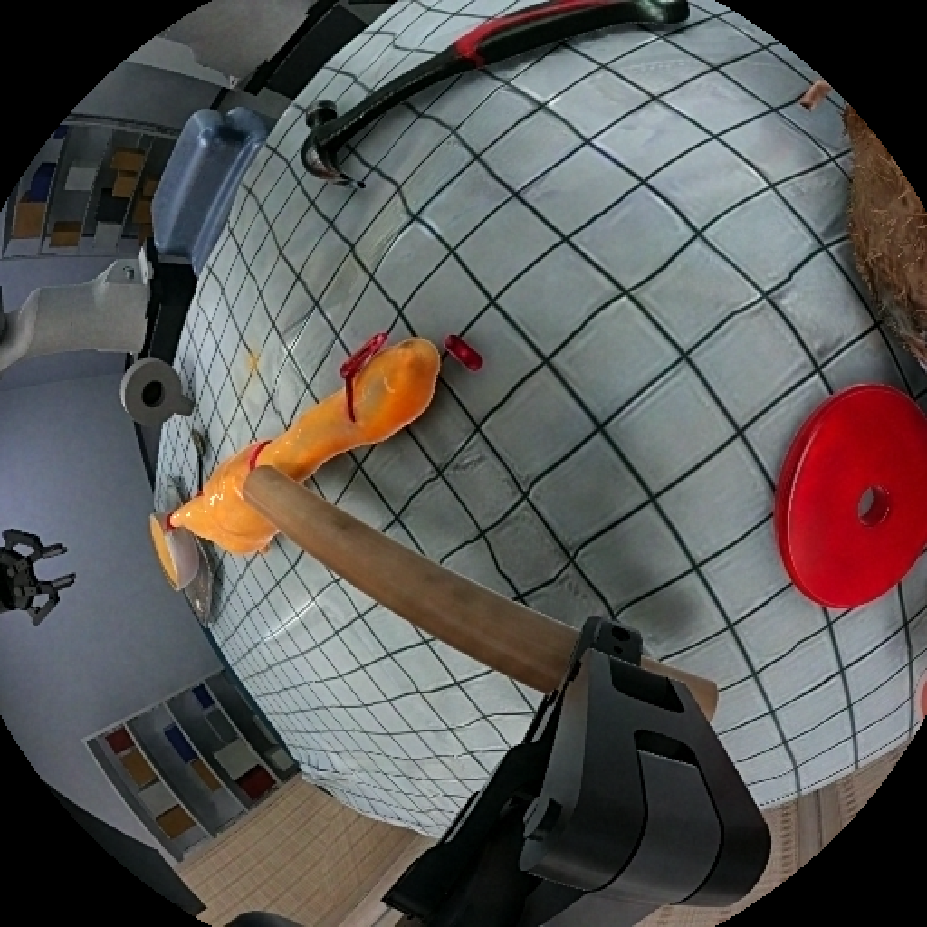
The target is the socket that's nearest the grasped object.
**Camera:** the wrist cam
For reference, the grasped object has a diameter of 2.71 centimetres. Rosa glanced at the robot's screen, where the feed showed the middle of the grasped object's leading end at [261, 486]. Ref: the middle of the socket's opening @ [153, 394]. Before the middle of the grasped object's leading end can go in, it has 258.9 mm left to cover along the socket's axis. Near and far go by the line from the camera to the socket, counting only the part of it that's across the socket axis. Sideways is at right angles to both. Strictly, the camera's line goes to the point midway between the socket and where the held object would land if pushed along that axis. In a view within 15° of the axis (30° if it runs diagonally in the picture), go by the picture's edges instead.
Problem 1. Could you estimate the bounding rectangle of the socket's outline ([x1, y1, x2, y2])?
[142, 380, 165, 407]

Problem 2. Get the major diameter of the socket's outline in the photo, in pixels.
27

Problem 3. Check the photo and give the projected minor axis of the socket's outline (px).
23

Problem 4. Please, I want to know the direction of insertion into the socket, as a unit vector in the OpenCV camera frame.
[-0.85, -0.34, 0.41]

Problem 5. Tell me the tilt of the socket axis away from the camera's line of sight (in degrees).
17.8

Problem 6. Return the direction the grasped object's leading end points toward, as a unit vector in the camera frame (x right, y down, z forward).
[-0.86, -0.34, 0.39]

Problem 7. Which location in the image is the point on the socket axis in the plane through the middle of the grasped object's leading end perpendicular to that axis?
[259, 484]

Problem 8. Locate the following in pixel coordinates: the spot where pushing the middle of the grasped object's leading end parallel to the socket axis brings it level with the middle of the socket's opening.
[154, 395]

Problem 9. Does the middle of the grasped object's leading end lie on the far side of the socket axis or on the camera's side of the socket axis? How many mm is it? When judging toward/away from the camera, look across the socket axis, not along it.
Unclear from this view: somewhere between 1.0 mm to the camera's side and 9.0 mm to the far side. I'd look again from closer, or from another side.

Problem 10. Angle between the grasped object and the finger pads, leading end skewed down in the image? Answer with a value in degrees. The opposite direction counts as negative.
0.0

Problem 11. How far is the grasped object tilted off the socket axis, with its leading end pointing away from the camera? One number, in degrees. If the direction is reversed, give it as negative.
-0.6
